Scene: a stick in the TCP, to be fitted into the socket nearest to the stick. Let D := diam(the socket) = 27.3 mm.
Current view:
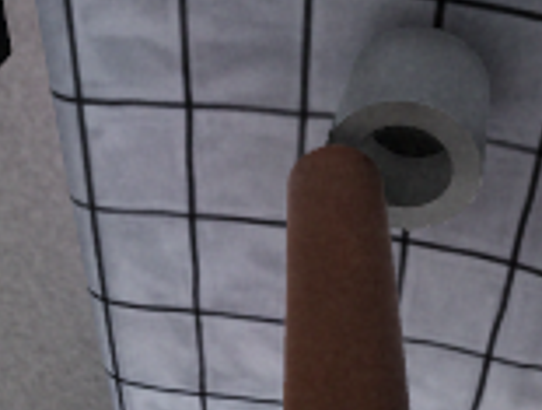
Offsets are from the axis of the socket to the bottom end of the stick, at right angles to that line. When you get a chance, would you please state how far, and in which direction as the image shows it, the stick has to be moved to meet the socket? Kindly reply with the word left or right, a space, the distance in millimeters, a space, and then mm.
right 16.6 mm

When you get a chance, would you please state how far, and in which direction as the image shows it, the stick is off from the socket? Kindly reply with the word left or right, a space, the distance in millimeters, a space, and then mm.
left 16.6 mm

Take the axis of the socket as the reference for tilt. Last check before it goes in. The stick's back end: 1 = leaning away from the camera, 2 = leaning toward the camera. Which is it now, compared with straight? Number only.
2

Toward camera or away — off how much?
8.2 mm away from the camera.

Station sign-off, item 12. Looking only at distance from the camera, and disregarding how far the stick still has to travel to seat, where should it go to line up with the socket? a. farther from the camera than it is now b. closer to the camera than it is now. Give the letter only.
b

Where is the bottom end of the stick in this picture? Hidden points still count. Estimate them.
(335, 181)

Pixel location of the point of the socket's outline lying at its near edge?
(414, 126)

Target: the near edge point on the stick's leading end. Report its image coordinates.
(343, 142)

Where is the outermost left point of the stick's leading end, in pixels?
(288, 175)

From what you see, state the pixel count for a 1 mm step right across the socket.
3.7

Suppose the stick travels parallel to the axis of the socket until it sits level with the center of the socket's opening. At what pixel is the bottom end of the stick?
(336, 176)
